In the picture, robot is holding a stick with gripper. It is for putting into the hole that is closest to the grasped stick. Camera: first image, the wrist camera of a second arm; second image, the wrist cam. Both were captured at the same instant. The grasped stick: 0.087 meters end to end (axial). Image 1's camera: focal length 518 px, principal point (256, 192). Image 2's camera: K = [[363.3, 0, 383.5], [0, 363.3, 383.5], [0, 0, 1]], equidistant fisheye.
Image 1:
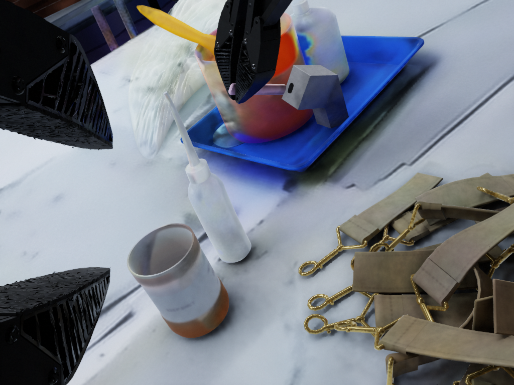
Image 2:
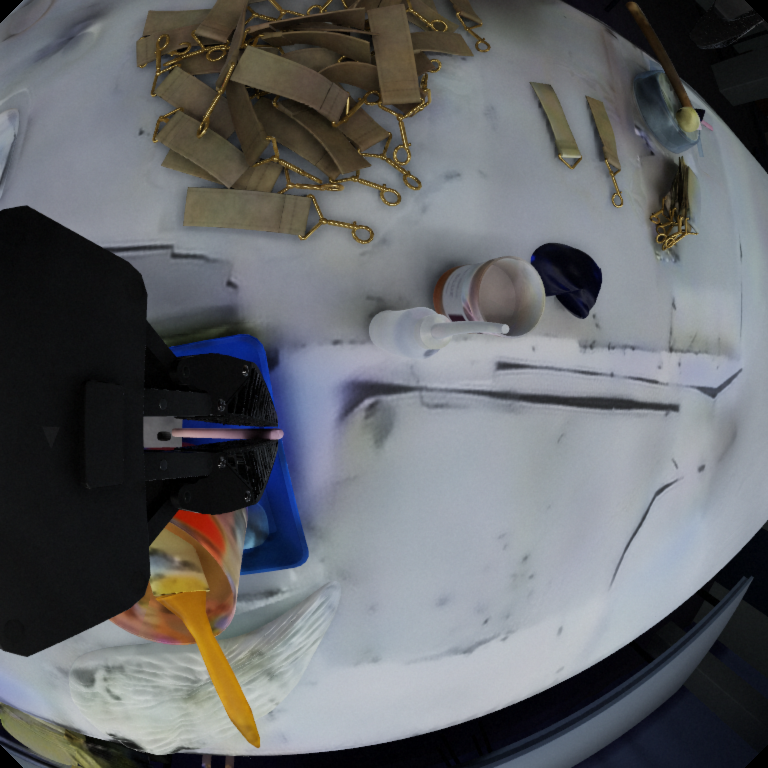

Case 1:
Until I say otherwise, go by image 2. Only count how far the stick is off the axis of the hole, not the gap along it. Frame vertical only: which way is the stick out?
Toward the top

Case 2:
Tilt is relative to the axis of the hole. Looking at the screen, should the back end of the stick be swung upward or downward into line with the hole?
downward

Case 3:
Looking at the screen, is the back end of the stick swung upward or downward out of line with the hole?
upward

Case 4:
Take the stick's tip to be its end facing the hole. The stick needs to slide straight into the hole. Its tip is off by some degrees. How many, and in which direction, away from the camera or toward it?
3 degrees, away from the camera.
